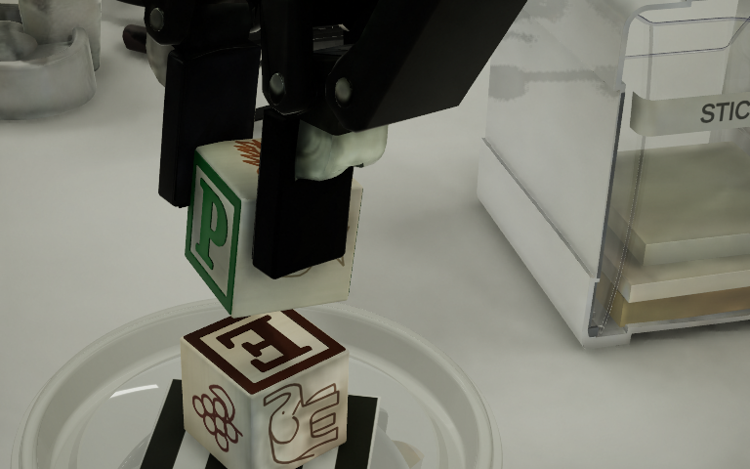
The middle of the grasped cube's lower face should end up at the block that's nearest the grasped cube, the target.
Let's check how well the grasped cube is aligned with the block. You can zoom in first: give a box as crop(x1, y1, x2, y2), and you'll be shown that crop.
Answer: crop(70, 169, 370, 469)
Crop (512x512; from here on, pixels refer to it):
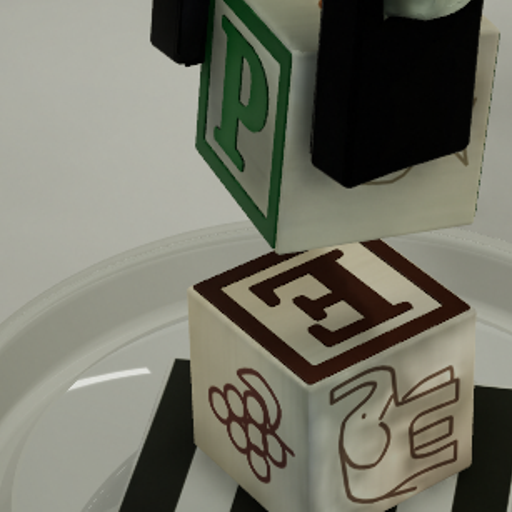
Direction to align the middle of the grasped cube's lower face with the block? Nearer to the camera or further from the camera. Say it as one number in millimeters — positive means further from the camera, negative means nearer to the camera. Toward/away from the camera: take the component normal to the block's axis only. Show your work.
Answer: Leading end at (332, 187), block at (331, 295)
Gap along the axis ≈ 18.2 mm
Pushed straight on, it lands at (333, 294)
Its miss has a component of 1.3 px further from the camera
Scale that way ≈ 4.23 px/mm
Offset = 1.3 / 4.23 = 0.3 mm
Answer: -0.3
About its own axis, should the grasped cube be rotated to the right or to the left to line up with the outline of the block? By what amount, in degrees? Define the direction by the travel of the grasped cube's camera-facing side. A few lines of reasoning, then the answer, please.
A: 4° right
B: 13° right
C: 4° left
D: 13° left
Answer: Across its leading end, its midline runs from (231, 202) to (429, 173)
Matched to the block, that would run from (243, 213) to (416, 162)
So it's rolled about 13° to the left
Answer: B
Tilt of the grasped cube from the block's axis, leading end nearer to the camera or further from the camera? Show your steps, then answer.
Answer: Leading end at (332, 187)
10 mm back along its center line: (339, 123)
If it were straight, that would be at (332, 125)
The difference has a component of 2.9 px further from the camera
At about 3.95 px/mm, that's 2.9 / 3.95 = 0.7 mm
Its top leans asin(0.7 / 10) = 4° that way, so its leading end points nearer to the camera
Answer: Nearer
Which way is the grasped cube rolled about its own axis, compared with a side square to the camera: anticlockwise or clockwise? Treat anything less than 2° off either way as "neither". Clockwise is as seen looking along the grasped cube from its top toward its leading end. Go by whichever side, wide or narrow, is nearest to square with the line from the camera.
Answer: Anticlockwise
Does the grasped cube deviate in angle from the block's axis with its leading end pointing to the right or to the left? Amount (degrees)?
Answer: 5° left
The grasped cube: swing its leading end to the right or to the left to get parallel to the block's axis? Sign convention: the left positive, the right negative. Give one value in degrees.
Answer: -5
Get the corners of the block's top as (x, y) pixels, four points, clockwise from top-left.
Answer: (183, 284), (352, 212), (480, 307), (307, 389)
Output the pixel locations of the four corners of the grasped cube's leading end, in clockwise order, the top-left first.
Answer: (192, 150), (384, 125), (477, 225), (274, 257)
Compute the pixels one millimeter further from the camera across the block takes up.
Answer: 4.2
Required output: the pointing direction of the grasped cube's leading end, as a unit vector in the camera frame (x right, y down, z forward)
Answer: [-0.13, 0.88, 0.45]
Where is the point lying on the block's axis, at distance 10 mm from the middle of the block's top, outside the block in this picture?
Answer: (330, 237)
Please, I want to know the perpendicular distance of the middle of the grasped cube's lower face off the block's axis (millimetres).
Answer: 0.4
